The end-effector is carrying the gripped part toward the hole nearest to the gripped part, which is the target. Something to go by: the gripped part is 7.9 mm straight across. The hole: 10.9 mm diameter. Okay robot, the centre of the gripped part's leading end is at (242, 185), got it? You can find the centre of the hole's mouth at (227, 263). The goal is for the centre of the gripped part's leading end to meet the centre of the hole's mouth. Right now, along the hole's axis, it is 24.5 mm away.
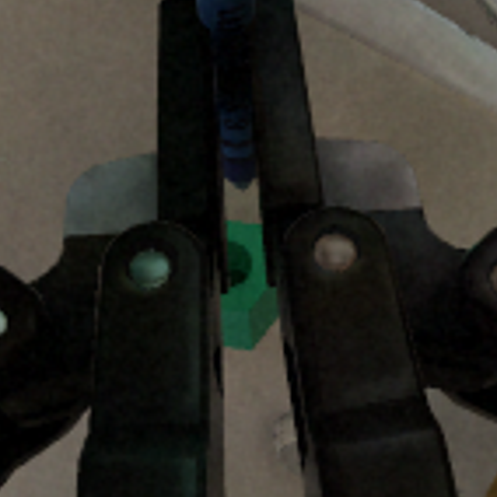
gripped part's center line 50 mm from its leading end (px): (230, 45)
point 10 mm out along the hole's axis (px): (225, 250)
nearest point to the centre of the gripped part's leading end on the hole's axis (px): (222, 227)
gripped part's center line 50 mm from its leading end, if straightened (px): (233, 53)
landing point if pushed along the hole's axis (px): (245, 226)

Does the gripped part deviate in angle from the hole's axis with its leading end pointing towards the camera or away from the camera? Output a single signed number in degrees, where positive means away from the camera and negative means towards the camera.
-1.6

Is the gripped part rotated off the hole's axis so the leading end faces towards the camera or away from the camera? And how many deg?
towards, 1.6°

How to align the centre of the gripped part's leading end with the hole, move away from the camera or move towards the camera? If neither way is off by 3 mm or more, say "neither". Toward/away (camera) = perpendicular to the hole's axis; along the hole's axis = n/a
towards
